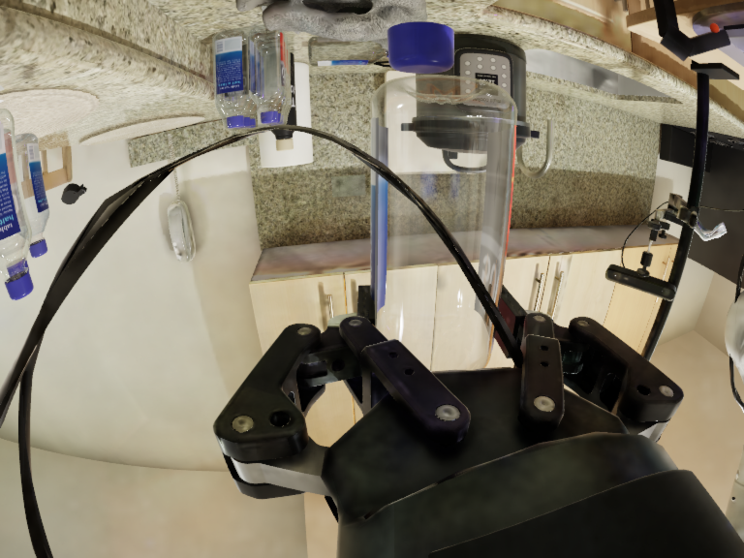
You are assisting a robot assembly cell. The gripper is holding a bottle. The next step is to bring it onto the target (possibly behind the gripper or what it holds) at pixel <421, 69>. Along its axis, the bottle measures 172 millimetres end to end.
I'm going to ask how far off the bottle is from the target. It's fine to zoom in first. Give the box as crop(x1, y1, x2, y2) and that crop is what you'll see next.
crop(320, 50, 570, 300)
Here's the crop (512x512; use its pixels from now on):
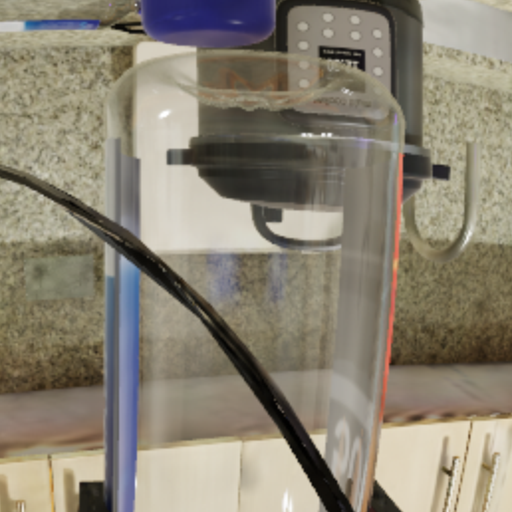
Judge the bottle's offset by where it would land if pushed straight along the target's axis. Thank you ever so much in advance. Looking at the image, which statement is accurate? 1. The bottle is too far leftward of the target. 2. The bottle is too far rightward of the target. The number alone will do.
2
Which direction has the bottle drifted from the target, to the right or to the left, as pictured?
It has drifted to the right.
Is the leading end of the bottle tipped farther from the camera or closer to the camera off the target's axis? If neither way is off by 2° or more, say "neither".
Farther
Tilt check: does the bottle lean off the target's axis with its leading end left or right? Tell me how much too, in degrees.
1° right
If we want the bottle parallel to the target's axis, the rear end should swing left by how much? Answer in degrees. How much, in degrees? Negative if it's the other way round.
-1
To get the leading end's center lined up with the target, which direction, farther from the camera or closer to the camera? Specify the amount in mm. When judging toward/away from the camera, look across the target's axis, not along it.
Can't tell exactly from this view: somewhere between 0.0 mm and 12.0 mm farther. A closer look or another angle would help.
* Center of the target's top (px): x=209, y=39
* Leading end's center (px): x=250, y=74
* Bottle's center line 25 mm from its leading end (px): x=249, y=183
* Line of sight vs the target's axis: 79°
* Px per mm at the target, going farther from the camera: 0.8
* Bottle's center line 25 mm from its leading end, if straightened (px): x=251, y=183
